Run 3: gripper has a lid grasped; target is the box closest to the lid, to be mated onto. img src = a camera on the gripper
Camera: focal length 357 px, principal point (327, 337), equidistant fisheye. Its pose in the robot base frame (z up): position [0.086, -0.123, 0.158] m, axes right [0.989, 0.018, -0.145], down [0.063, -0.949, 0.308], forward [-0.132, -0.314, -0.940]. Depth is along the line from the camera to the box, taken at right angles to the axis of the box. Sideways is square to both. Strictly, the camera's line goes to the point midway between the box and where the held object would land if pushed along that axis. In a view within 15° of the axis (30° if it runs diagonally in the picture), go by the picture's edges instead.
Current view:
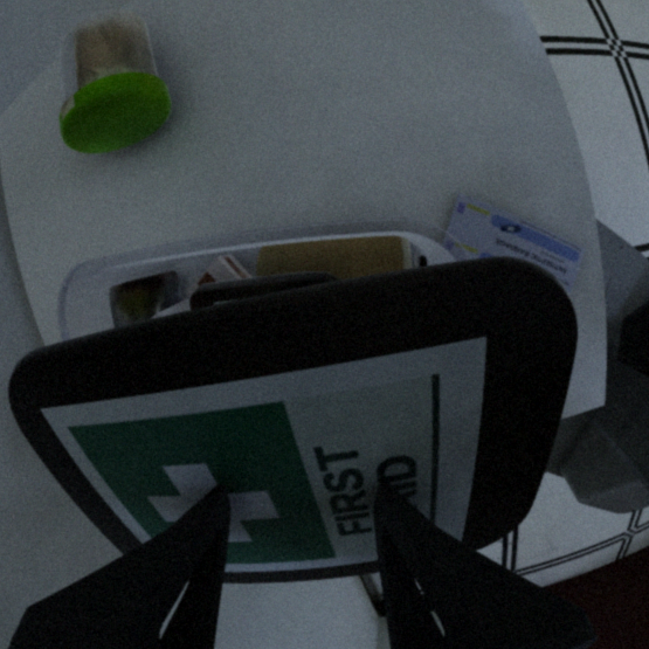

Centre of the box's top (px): (234, 405)
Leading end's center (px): (287, 486)
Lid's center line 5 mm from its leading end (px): (286, 498)
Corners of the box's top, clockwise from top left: (45, 270), (485, 213), (461, 525), (117, 495)
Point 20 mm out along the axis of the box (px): (212, 433)
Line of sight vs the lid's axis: 51°
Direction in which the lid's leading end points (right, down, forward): [-0.04, -0.45, 0.89]
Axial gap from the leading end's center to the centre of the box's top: 23.9 mm
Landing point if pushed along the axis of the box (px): (302, 446)
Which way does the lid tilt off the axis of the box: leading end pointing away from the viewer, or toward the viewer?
Toward
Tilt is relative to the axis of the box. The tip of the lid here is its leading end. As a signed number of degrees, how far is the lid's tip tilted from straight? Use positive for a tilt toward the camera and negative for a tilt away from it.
+3°
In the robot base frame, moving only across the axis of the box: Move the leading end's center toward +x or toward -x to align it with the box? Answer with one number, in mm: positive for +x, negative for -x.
-26.6
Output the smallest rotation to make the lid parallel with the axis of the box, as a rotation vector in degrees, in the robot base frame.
[-9, -11, 0]
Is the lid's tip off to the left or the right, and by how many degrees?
The left, 13°
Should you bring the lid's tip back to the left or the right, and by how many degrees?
The right, 13°
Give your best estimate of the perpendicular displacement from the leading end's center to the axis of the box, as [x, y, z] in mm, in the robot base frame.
[-26.6, 15.1, 0.0]
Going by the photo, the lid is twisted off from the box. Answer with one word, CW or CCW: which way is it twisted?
CCW
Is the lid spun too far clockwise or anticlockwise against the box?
anticlockwise
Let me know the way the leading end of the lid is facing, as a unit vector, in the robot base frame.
[-0.18, 0.15, -0.97]
